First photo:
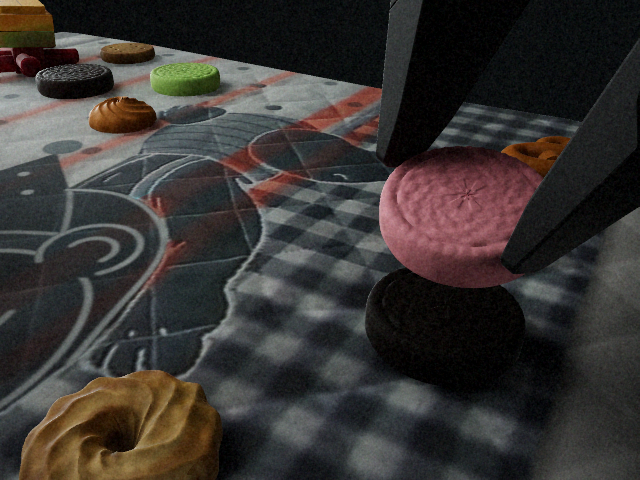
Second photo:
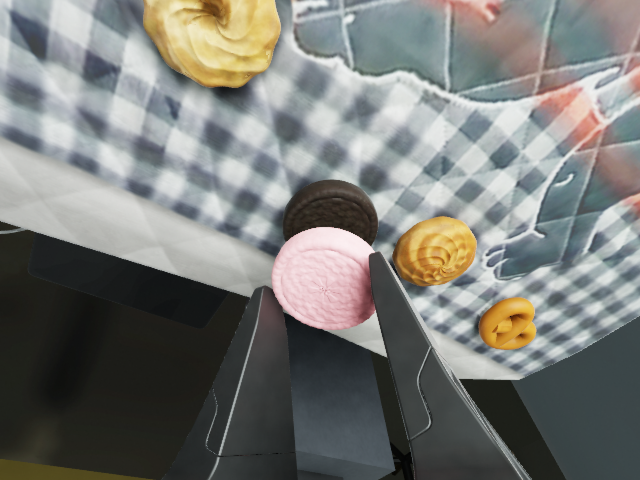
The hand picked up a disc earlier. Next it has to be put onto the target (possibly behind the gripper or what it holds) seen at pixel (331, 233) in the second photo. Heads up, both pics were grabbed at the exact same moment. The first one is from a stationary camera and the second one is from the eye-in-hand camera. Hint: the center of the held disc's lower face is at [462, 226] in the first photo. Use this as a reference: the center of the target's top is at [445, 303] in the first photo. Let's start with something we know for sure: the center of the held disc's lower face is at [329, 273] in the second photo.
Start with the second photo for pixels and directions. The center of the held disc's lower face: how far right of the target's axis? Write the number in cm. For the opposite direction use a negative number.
-0.30
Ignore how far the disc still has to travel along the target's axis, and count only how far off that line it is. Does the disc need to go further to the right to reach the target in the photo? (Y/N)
Y
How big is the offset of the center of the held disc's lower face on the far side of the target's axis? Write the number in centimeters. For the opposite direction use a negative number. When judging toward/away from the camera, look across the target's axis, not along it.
-0.05
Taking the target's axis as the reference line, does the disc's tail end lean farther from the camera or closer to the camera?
Closer
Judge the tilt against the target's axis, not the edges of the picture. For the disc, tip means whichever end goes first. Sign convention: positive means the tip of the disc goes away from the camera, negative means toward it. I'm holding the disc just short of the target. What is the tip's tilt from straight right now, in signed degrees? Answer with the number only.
9
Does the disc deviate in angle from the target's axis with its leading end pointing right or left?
Right
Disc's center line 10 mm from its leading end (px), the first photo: [467, 194]
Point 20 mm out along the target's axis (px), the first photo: [456, 238]
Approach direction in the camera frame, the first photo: [-0.02, 0.86, 0.51]
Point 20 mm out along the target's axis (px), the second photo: [336, 263]
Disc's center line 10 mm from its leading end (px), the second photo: [324, 290]
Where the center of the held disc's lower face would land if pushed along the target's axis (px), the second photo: [324, 233]
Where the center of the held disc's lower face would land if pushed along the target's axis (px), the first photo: [448, 310]
